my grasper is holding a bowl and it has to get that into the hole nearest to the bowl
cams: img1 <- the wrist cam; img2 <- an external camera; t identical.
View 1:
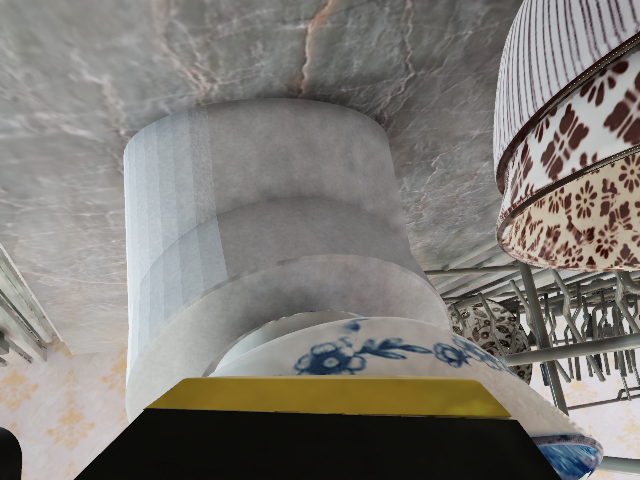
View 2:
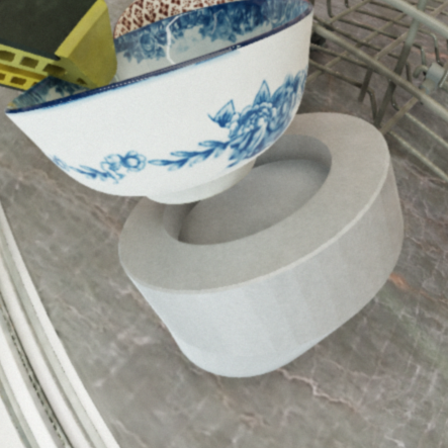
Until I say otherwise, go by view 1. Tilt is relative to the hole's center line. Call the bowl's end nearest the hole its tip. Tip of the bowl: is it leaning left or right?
Left.

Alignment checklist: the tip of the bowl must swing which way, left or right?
right

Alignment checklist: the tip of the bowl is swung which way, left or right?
left

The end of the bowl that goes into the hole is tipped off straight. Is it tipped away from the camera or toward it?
toward

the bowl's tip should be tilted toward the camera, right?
no

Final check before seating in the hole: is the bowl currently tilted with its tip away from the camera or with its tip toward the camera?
It is tilted with its tip 9° toward the camera.

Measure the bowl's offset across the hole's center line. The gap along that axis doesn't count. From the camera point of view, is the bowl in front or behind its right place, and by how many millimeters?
In front, 21.2 mm

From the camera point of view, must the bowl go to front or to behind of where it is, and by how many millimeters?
To behind, 21.2 mm
